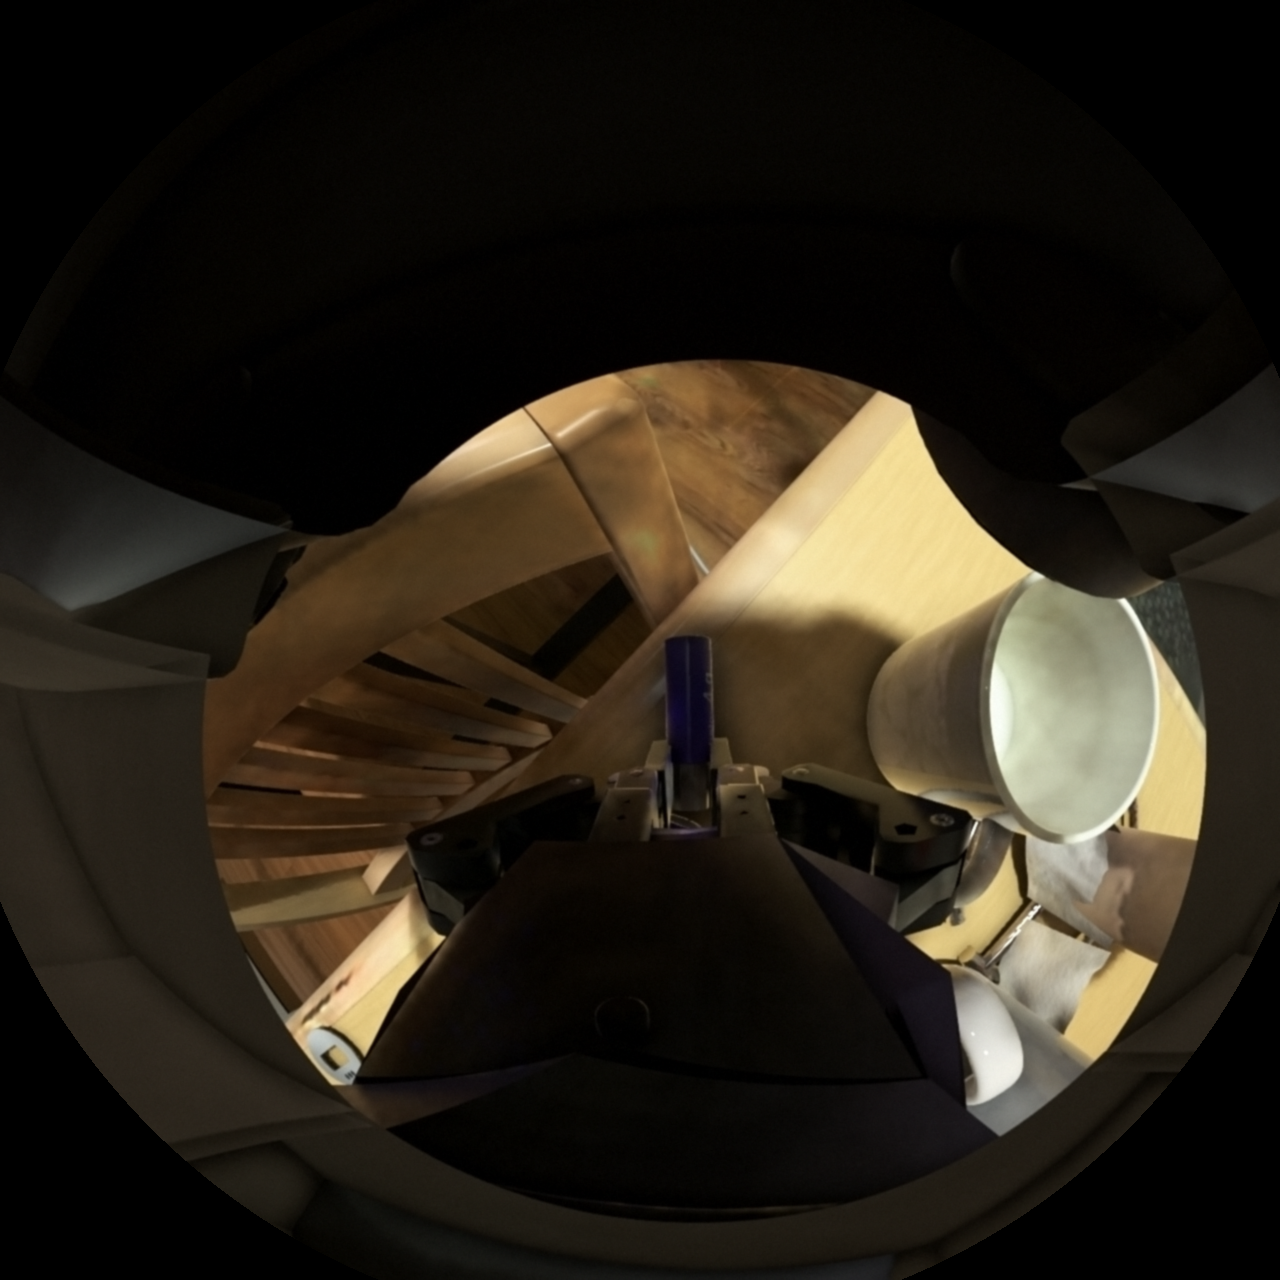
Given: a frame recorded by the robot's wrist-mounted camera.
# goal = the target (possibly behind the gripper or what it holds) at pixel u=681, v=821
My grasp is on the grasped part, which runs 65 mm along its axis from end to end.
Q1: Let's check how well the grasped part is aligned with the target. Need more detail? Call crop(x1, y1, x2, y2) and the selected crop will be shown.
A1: crop(570, 680, 770, 880)
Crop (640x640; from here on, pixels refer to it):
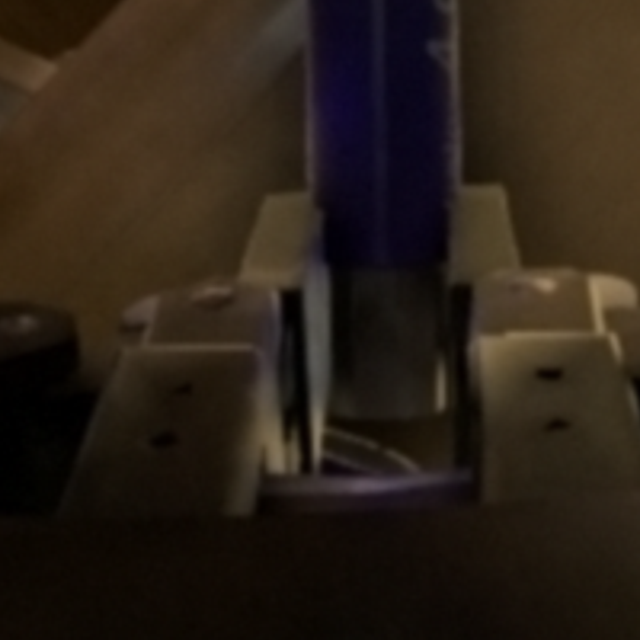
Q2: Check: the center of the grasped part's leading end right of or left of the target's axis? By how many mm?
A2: right, 1.8 mm
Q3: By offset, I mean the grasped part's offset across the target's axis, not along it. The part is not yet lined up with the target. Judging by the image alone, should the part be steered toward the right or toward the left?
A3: Toward the left
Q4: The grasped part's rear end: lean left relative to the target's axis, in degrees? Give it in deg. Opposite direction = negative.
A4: 21
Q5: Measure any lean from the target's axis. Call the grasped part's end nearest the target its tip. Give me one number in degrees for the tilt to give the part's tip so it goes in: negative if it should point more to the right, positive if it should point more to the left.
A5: +21°
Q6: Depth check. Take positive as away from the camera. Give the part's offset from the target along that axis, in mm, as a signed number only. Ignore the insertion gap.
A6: -5.6
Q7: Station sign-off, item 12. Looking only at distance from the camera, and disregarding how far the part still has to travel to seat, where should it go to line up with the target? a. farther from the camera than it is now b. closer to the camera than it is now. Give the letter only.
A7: a
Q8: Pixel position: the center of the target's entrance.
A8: [355, 452]
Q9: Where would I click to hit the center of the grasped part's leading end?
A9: [388, 410]
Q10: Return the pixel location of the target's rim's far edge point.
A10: [360, 441]
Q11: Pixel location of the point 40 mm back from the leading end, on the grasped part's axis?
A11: [383, 76]
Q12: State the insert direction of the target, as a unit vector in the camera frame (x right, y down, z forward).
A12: [-0.34, 0.93, -0.13]
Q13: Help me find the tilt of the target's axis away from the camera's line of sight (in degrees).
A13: 79°
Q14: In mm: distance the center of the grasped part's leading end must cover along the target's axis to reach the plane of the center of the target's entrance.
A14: 7.3 mm
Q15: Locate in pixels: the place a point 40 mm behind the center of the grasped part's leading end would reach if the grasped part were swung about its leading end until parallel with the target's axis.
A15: [503, 95]
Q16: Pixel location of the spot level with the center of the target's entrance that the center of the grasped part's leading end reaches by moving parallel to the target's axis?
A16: [366, 465]
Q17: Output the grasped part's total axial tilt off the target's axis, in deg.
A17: 21°
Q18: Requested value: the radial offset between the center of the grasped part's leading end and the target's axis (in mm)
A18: 5.9 mm
